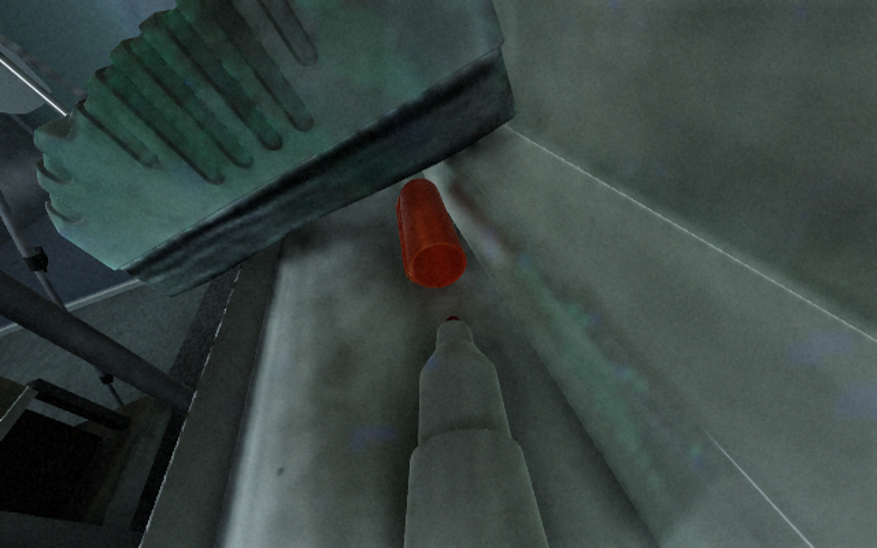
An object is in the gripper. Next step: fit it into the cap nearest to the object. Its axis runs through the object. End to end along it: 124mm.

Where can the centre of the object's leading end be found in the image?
[452, 319]

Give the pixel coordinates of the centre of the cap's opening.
[438, 266]

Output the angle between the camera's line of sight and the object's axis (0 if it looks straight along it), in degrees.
41.3

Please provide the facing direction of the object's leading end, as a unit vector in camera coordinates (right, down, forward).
[-0.03, -0.54, 0.84]

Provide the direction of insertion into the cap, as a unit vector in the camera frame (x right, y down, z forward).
[-0.17, -0.64, 0.75]

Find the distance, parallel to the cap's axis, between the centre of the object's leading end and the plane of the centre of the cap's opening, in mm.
18.8 mm

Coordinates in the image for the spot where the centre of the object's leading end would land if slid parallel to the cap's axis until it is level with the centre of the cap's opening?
[438, 267]

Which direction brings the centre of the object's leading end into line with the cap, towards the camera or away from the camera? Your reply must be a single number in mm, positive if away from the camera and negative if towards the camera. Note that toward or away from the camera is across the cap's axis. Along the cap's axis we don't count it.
-0.4

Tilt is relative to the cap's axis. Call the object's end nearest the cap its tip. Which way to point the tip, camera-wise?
Toward the camera.

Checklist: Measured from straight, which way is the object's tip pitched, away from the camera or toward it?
The tip is pitched 9.1° away from the camera.
